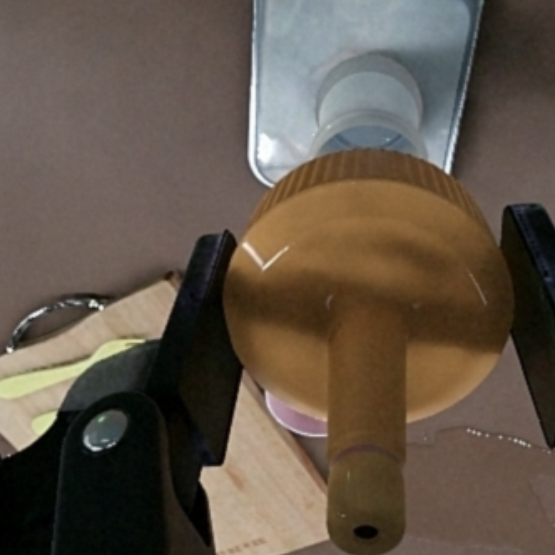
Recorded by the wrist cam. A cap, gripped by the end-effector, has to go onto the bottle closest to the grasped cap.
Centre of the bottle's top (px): (368, 172)
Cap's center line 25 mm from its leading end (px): (367, 341)
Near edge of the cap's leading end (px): (366, 147)
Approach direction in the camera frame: [0.02, -0.38, 0.92]
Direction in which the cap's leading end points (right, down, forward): [0.03, -0.38, 0.92]
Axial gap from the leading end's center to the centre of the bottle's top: 112.9 mm
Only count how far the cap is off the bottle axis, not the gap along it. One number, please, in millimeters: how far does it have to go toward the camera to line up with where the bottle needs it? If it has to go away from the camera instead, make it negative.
-15.1 mm
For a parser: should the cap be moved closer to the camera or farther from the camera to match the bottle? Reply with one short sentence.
It should be moved farther from the camera.
